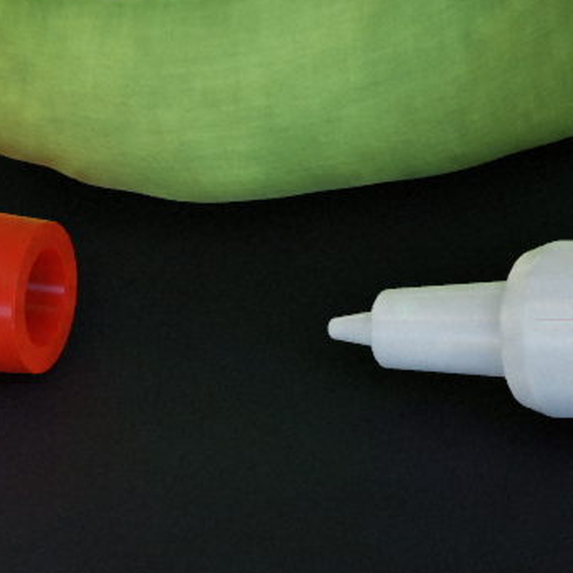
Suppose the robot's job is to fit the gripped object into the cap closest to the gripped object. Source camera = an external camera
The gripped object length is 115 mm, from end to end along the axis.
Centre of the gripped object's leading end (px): [330, 328]
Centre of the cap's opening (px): [46, 297]
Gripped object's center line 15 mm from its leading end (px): [464, 328]
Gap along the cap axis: 3.08 cm
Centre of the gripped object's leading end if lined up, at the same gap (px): [319, 325]
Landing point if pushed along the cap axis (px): [58, 300]
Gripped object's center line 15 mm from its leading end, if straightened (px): [468, 342]

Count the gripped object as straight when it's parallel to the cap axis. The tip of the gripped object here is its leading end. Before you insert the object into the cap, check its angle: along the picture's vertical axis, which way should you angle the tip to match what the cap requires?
Up

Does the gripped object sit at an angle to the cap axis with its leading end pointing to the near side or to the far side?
Far side

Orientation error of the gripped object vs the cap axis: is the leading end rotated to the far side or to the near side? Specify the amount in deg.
Far side, 4°

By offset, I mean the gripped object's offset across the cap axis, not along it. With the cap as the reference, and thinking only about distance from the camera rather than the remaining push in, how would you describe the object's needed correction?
Closer to the camera
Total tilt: 7°
